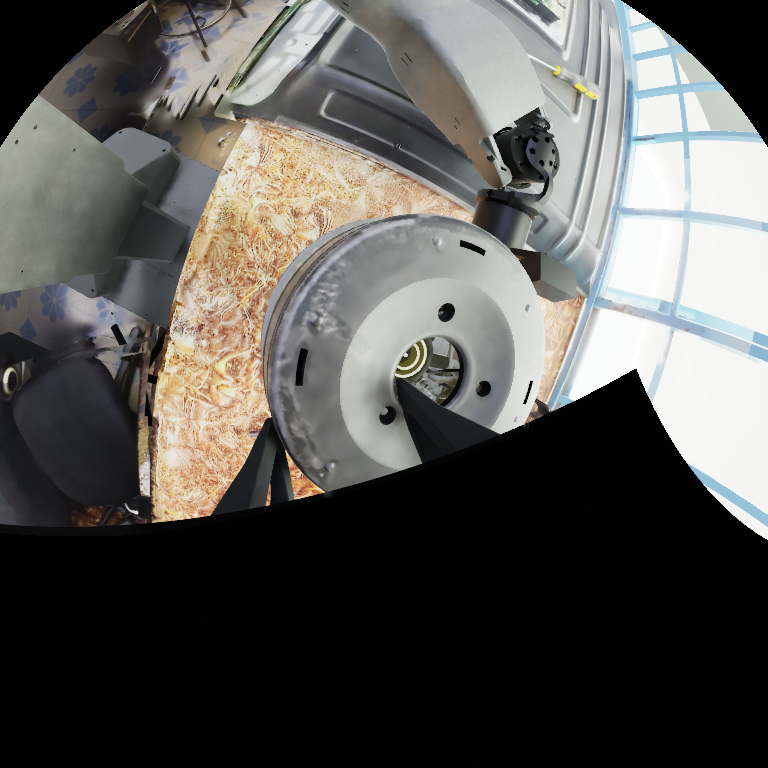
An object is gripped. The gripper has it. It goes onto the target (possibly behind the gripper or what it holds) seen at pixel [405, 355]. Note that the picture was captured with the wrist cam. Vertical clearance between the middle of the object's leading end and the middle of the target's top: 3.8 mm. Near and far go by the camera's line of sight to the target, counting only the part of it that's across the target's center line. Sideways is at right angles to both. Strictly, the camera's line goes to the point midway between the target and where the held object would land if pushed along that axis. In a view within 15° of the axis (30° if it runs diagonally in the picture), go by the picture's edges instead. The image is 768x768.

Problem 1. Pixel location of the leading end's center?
[411, 365]
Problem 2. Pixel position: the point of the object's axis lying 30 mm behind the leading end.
[440, 382]
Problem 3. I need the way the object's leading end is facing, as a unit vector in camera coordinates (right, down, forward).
[-0.37, -0.32, 0.88]
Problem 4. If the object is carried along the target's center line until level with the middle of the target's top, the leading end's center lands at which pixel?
[408, 363]
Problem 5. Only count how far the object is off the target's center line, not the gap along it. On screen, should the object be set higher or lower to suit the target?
higher
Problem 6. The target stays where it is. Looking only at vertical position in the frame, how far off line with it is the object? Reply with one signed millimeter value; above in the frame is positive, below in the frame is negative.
-3 mm
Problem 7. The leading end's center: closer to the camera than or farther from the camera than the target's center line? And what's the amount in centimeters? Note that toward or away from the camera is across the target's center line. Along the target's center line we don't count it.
farther, 0.4 cm
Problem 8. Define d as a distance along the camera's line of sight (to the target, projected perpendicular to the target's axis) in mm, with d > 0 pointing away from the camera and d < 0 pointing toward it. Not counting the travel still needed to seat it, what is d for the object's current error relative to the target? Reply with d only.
4
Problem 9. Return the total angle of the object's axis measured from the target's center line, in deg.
1 degree
